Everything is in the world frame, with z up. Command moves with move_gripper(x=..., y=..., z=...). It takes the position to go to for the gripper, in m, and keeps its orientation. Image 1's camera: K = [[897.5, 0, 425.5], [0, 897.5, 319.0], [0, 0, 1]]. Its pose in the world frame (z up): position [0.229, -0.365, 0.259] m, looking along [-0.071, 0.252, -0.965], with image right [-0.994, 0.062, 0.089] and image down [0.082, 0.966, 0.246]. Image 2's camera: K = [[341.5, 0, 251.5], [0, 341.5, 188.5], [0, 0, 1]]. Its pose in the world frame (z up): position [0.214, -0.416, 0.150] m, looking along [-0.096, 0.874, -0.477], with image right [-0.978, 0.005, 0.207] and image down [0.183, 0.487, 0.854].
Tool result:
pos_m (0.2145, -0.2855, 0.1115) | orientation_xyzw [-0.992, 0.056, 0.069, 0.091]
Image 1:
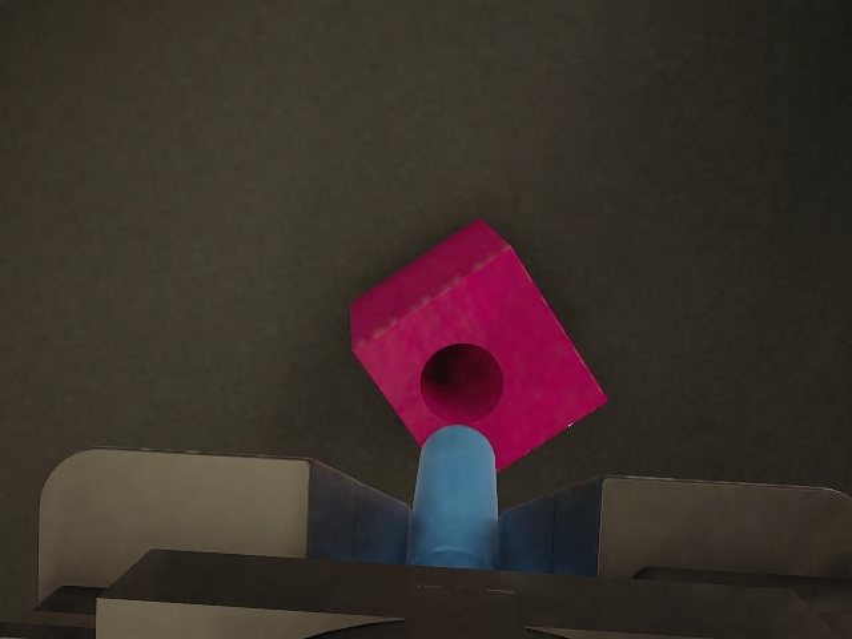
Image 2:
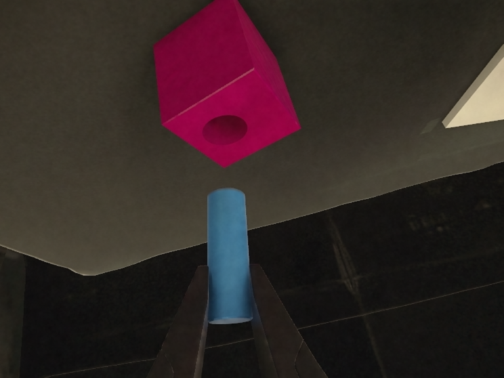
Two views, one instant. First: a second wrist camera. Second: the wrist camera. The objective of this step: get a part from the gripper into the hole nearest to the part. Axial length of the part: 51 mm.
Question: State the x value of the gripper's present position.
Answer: 0.2145 m
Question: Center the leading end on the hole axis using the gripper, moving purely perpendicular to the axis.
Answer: move_gripper(x=0.2095, y=-0.2924, z=0.1115)
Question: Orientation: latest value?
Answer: [-0.992, 0.056, 0.069, 0.091]
